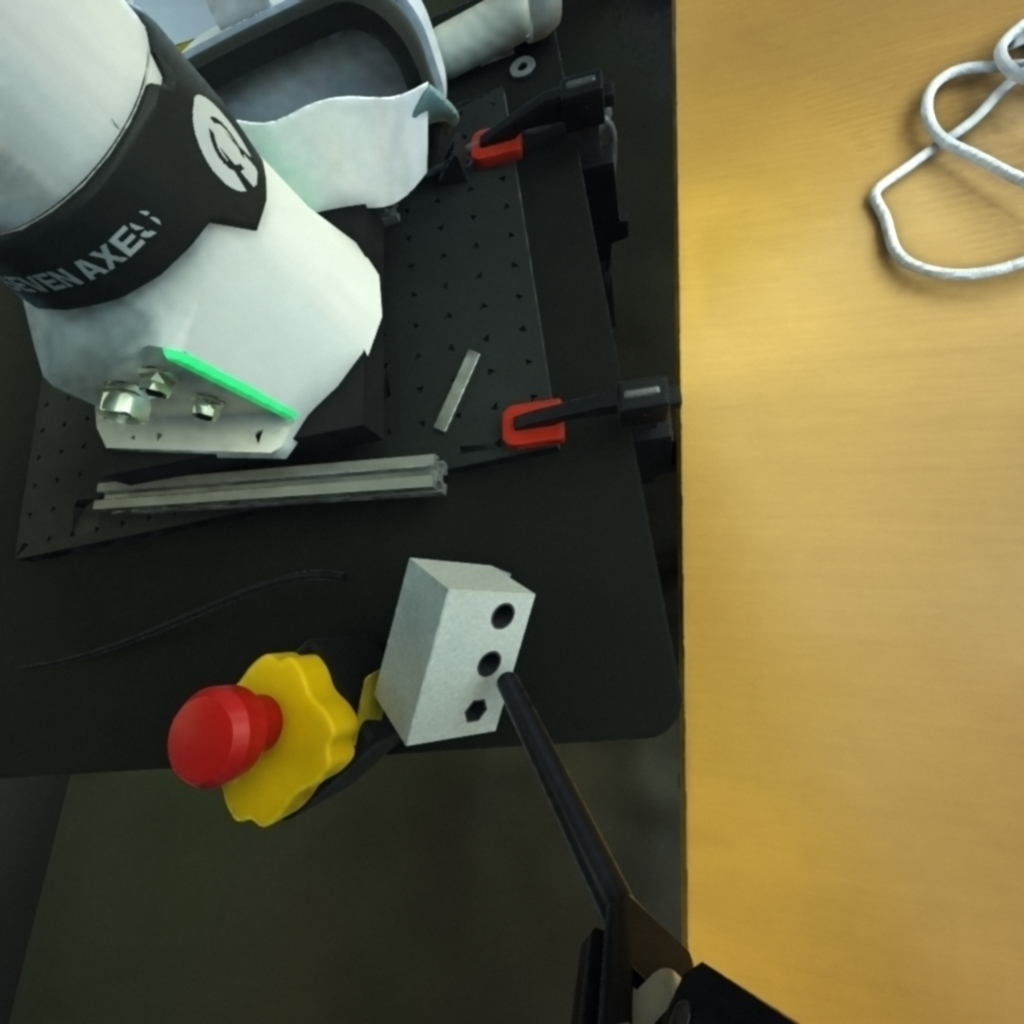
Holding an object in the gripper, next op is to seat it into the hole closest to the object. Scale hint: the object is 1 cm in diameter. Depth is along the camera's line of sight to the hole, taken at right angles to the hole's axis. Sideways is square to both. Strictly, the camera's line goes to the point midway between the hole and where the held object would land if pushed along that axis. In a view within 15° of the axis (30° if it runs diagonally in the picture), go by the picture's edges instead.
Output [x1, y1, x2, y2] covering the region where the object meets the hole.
[440, 630, 580, 770]
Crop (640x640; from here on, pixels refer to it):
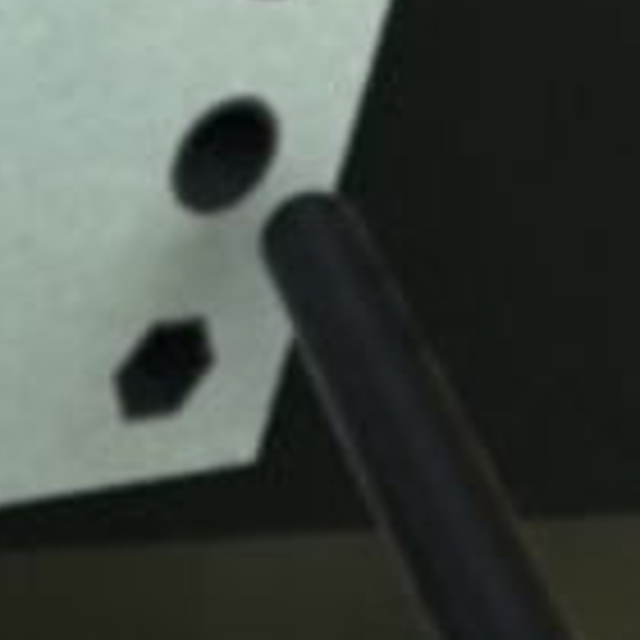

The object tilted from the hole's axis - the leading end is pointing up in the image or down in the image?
Up

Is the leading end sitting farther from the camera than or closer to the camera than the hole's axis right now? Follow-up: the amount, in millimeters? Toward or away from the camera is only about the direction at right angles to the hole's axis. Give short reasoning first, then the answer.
Leading end at (300, 218), hole at (225, 155)
Gap along the axis ≈ 10.6 mm
Pushed straight in, it lands at (240, 163)
Its miss has a component of 16.2 px farther from the camera
Scale that way ≈ 7.09 px/mm
Offset = 16.2 / 7.09 = 2.3 mm
Answer: Farther, 2.3 mm

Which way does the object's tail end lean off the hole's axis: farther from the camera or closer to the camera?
Closer

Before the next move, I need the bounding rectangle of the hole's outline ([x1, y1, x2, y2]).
[179, 106, 270, 204]

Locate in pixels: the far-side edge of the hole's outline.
(253, 181)

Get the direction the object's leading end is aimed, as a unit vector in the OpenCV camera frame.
[-0.34, -0.36, 0.87]

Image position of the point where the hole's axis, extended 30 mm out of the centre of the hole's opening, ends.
(407, 326)

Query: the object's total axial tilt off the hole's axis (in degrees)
16°
